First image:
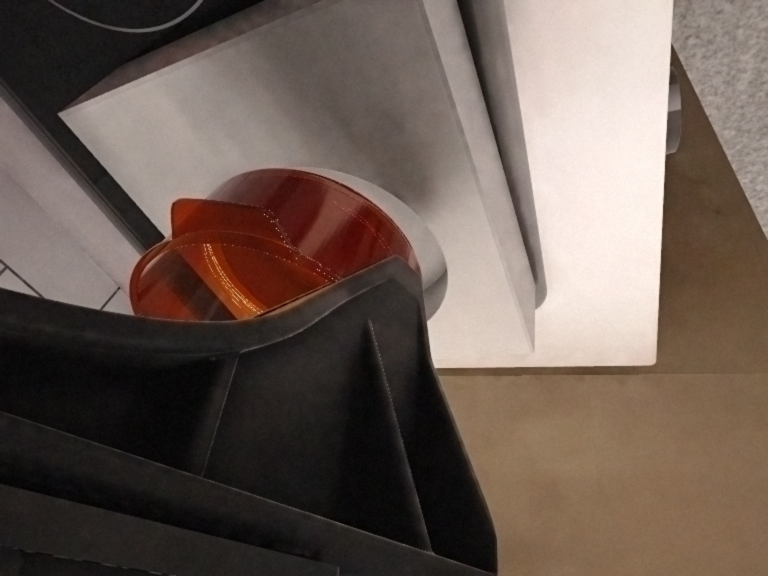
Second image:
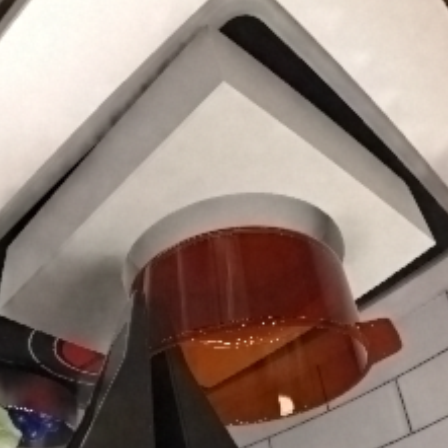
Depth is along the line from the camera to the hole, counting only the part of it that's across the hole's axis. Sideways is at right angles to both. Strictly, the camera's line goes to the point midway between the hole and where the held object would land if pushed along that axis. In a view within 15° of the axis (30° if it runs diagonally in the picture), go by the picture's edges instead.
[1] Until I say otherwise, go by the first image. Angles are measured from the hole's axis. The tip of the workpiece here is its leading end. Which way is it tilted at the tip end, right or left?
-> right
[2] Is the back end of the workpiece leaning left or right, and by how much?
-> Left, 2°
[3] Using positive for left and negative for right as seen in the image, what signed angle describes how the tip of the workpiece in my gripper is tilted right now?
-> -2°
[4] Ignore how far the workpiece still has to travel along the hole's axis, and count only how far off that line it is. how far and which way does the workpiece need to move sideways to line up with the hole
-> 7 mm right
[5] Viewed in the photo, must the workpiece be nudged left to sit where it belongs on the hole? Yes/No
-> No
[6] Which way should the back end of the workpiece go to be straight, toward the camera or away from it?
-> Away from the camera, by 2°.
